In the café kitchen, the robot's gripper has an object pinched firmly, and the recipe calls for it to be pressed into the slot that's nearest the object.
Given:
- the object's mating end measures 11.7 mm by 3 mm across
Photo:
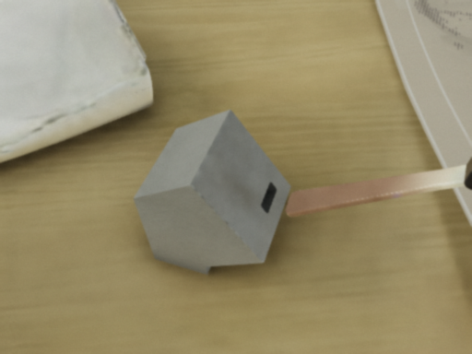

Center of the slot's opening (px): (269, 197)
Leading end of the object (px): (288, 204)
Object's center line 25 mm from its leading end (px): (344, 195)
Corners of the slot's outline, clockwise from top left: (270, 180), (277, 189), (267, 214), (260, 206)
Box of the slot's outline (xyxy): [260, 180, 277, 214]
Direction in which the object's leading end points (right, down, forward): [-0.75, 0.18, 0.64]
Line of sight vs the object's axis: 56°
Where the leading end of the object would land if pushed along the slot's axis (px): (260, 209)
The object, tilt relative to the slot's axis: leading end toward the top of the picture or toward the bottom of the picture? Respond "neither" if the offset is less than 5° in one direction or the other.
neither
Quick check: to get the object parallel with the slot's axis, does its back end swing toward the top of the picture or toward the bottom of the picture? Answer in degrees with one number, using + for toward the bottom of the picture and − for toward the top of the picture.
0
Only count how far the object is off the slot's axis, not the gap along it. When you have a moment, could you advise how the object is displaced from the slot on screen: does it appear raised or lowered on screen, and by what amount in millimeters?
Lowered, 4.4 mm
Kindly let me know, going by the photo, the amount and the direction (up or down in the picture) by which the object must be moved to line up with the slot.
Up, 4.4 mm
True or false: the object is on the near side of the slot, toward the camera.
True
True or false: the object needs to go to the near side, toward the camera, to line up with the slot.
False
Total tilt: 0°
